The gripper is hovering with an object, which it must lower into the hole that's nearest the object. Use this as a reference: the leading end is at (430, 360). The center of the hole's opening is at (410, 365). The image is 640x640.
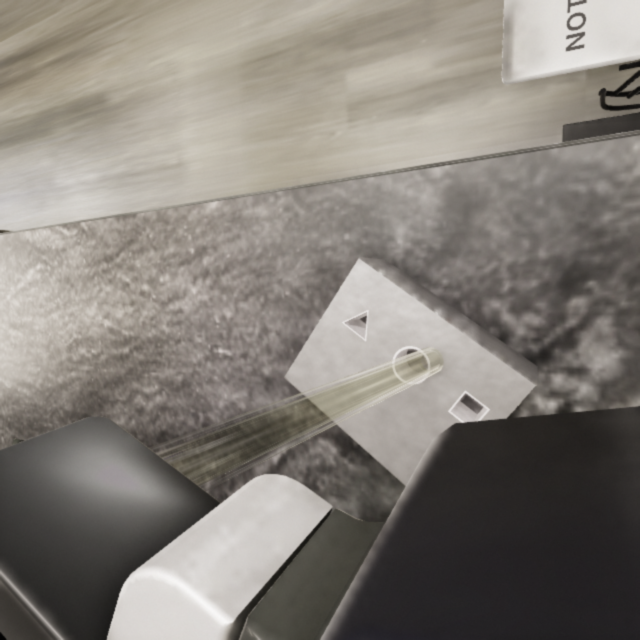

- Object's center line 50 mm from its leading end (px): (368, 387)
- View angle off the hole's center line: 19°
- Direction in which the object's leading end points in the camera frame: [0.58, -0.08, 0.81]
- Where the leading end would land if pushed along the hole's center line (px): (431, 359)
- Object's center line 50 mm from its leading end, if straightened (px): (391, 391)

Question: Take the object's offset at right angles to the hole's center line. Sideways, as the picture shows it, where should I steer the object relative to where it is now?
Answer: Further left

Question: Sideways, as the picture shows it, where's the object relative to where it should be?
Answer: Too far right

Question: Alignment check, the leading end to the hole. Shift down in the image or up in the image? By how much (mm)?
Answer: Down, 3.0 mm

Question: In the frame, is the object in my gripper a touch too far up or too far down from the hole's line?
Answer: up

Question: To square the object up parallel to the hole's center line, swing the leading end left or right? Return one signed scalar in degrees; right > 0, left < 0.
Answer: -8

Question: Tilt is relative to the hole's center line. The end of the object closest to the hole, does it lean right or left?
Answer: It leans right.

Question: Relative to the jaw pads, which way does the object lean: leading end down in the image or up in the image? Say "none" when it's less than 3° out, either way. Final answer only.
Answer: none
